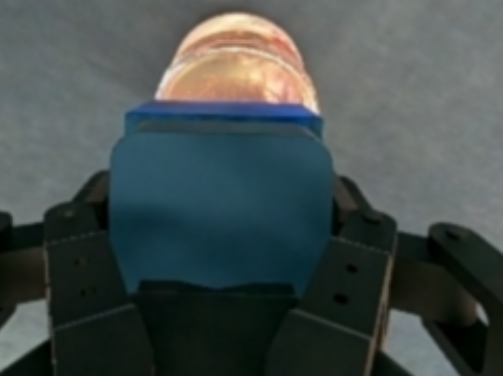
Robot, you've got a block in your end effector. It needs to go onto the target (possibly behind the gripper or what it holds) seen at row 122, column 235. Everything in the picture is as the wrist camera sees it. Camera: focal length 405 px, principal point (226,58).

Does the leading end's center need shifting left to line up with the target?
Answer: no
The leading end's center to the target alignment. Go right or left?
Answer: right
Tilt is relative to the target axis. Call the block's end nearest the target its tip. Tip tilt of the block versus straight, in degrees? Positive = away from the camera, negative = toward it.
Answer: +22°
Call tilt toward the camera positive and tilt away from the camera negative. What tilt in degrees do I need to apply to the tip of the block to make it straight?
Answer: +22°
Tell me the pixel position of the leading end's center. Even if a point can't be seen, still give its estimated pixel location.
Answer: (224,178)
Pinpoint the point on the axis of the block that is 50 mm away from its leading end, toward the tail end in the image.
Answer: (219,232)
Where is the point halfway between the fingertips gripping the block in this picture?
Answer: (222,185)
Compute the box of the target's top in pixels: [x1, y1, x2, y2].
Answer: [153, 44, 319, 188]
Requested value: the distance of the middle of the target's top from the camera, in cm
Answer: 20.4 cm
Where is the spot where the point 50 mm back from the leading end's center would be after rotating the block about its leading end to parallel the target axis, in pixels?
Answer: (216,291)
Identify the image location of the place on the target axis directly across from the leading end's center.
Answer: (233,176)
